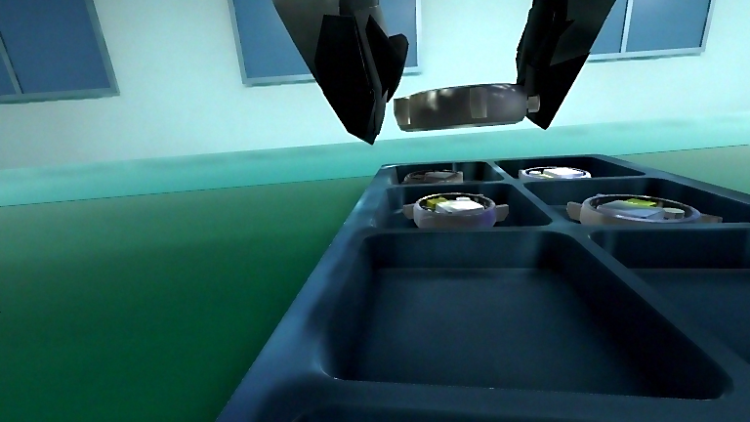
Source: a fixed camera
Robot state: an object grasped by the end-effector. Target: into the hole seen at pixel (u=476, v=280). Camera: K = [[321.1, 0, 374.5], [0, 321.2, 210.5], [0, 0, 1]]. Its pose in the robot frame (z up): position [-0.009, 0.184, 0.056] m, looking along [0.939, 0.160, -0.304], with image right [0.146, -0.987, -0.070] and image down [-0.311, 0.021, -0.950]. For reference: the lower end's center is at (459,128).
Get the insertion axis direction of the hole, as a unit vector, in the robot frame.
[0.00, 0.00, -1.00]
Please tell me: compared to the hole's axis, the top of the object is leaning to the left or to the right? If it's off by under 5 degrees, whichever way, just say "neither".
neither
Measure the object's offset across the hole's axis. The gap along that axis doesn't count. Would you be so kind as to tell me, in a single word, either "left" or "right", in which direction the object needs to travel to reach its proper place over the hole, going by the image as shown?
right
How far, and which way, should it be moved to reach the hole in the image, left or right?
5.1 mm right
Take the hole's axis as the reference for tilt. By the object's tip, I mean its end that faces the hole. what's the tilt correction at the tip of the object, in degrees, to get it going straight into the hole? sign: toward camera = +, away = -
-4.5°
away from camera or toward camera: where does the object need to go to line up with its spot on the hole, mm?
toward camera, 32.5 mm
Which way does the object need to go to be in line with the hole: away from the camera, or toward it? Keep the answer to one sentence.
It needs to go toward the camera.
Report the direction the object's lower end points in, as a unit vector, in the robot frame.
[-0.08, -0.01, -1.00]
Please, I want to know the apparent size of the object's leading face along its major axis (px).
125
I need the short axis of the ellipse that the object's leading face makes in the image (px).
2
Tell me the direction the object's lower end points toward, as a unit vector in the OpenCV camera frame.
[0.07, 0.97, 0.23]
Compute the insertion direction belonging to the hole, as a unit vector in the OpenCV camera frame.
[0.07, 0.95, 0.30]
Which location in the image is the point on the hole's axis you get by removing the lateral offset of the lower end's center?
(480,138)
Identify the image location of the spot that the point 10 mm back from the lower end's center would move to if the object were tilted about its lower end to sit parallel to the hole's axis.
(459,93)
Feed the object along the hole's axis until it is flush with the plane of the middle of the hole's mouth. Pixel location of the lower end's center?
(458,230)
